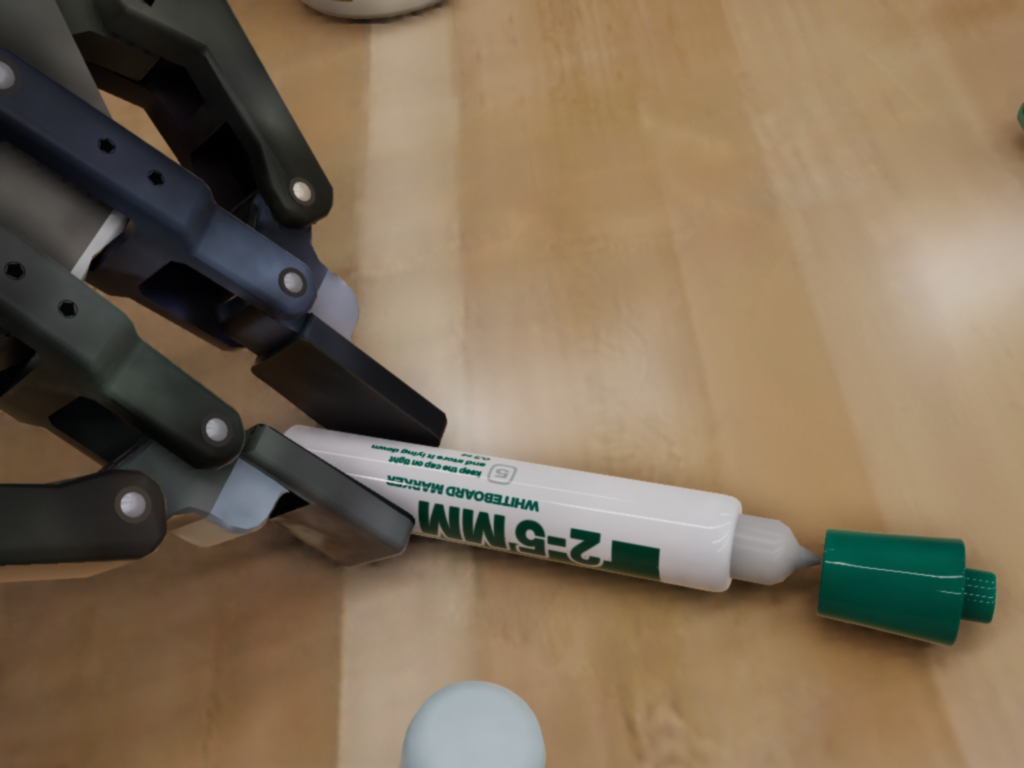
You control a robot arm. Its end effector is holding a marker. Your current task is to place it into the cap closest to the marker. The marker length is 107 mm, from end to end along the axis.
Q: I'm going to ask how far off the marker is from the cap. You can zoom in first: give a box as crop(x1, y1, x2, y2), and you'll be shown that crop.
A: crop(560, 380, 900, 720)
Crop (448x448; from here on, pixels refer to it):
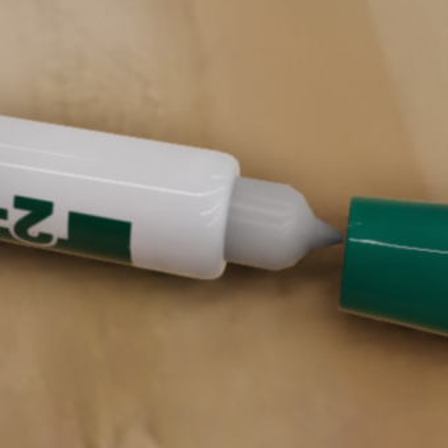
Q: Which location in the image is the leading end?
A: (343, 238)
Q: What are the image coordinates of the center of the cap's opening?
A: (344, 252)
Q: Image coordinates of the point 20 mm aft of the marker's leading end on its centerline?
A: (194, 212)
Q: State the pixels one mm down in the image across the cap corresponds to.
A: 7.7
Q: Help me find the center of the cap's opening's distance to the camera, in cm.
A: 18.9 cm
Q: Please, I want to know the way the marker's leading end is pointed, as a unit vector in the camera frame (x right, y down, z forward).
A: [0.94, 0.13, -0.31]
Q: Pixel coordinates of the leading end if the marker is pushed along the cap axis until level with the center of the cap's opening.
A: (346, 239)
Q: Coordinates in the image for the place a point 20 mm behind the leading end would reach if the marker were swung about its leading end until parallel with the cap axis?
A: (193, 215)
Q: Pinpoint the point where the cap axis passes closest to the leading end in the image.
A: (342, 251)
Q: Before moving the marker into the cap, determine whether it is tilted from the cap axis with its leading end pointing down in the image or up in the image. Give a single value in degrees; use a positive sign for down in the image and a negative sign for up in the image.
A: 1
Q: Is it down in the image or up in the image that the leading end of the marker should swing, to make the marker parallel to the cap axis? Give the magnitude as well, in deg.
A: 1° up
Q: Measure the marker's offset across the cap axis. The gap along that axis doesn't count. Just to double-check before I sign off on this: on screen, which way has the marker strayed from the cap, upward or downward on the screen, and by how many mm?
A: Upward, 1.7 mm
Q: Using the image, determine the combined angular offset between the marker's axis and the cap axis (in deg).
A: 1
